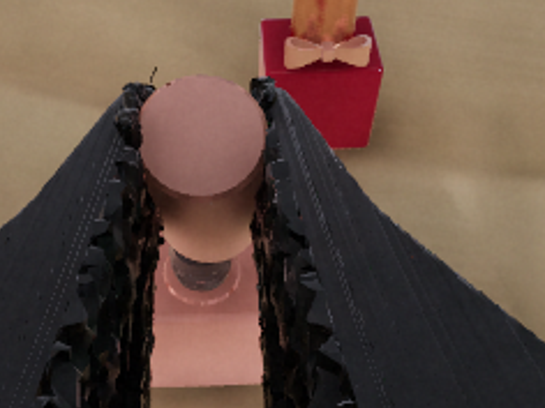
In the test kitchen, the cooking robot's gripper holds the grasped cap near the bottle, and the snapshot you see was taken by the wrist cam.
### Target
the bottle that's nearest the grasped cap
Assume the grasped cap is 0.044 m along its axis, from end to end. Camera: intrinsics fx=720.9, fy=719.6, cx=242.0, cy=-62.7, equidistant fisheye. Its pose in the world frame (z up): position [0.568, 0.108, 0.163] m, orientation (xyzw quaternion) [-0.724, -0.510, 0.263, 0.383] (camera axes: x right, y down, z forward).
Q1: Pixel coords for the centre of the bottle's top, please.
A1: x=199, y=243
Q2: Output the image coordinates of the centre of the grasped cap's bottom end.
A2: x=209, y=212
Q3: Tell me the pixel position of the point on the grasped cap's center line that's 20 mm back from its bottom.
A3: x=206, y=185
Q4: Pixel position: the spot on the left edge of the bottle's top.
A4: x=171, y=244
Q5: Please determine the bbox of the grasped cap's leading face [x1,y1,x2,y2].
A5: [158, 164, 260, 262]
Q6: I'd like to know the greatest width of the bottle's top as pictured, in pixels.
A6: 57
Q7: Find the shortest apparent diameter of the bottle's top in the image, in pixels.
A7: 47
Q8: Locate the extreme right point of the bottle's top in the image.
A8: x=228, y=241
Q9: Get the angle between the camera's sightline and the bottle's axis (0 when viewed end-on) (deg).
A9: 31
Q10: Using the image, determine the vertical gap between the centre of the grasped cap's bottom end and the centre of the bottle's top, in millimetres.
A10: 10.4
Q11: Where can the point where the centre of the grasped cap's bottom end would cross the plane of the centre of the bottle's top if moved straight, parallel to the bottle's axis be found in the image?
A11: x=211, y=244
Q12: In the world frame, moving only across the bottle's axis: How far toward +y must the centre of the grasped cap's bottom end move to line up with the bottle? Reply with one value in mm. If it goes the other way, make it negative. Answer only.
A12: -1.8
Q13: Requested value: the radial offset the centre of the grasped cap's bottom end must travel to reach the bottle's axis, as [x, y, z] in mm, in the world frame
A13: [-0.8, -1.8, 0.0]
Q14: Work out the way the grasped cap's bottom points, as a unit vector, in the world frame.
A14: [-0.35, 0.12, -0.93]
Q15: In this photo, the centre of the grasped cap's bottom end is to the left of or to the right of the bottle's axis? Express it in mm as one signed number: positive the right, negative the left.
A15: 2.0
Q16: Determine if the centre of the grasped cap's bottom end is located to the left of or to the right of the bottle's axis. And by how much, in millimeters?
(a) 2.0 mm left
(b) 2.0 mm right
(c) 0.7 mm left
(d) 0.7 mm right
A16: b
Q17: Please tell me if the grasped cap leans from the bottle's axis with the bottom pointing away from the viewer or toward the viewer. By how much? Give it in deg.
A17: 22° away
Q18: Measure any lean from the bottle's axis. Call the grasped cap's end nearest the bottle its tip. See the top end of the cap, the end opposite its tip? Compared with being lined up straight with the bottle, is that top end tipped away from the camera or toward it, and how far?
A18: Toward the camera, 22 degrees.
